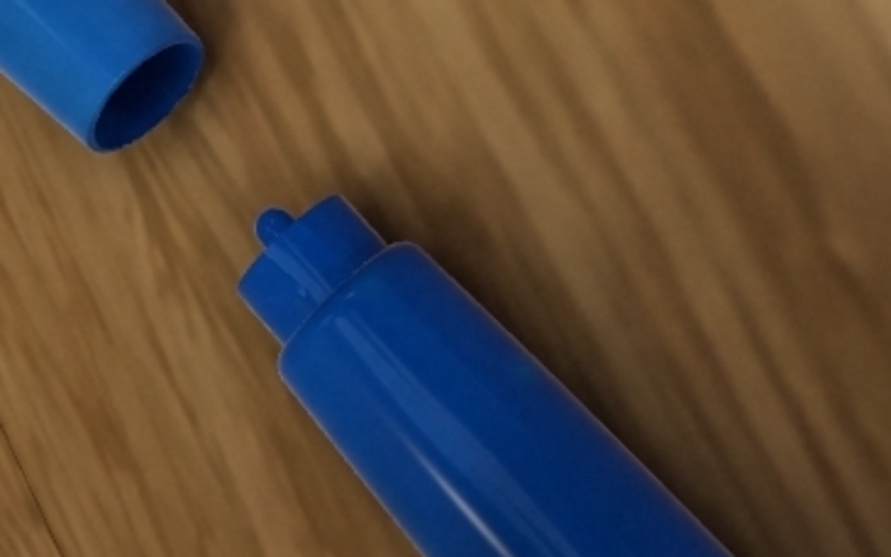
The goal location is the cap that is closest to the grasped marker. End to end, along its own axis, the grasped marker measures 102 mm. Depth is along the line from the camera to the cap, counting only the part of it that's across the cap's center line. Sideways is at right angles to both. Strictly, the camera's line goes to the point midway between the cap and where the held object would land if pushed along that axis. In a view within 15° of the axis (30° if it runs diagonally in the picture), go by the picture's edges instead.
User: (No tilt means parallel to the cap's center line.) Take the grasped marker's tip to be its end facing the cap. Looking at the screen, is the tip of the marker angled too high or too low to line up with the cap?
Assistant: Too high
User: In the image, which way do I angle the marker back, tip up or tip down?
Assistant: Tip down
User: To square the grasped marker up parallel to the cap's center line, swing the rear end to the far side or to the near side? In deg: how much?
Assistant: Near side, 2°
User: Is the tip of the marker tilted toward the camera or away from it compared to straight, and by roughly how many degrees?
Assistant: Toward the camera, 2°
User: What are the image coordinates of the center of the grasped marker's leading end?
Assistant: (261, 213)
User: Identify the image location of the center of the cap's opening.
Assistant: (147, 96)
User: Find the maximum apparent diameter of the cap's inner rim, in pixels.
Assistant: 140 px
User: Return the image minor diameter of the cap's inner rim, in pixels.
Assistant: 54 px
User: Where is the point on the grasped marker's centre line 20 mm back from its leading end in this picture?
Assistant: (422, 389)
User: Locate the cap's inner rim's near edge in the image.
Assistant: (127, 76)
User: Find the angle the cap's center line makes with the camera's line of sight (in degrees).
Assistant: 67°
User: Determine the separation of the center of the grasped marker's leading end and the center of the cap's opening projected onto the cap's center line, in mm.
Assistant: 15.5 mm
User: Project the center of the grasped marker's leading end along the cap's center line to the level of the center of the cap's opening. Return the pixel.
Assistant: (145, 98)
